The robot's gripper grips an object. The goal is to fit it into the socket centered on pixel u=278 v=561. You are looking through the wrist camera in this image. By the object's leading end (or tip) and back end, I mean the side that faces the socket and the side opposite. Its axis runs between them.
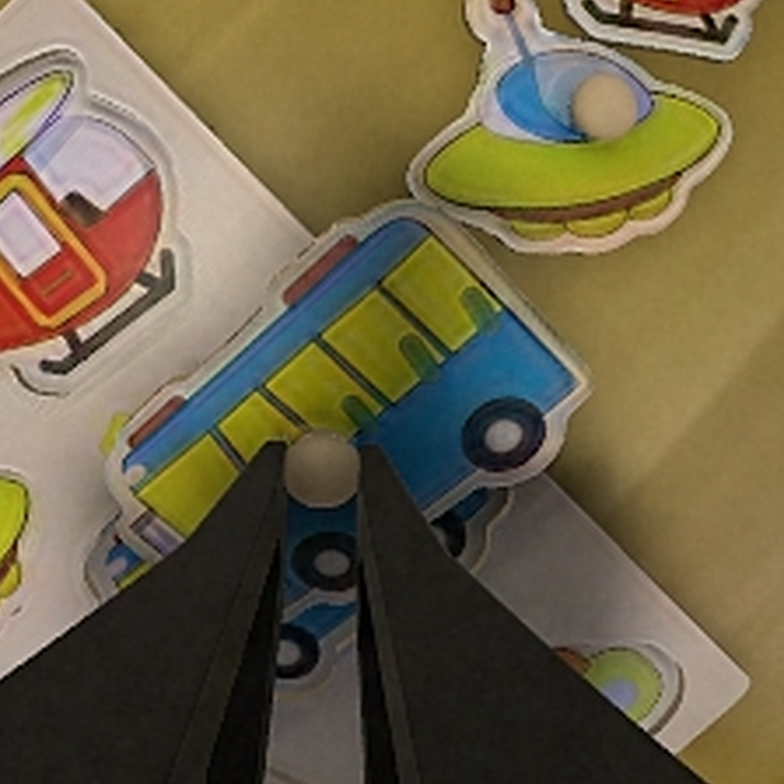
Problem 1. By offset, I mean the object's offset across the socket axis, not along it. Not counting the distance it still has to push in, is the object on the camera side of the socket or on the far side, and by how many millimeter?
On the camera side, 26.2 mm.

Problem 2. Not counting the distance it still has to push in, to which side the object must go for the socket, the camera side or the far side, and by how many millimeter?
To the far side, 26.2 mm.

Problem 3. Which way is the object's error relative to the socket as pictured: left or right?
Right

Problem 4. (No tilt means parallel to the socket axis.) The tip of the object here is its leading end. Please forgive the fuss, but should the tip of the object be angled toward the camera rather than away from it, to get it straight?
No

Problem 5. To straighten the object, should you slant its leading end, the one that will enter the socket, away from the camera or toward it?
away

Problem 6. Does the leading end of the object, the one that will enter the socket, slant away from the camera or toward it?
toward
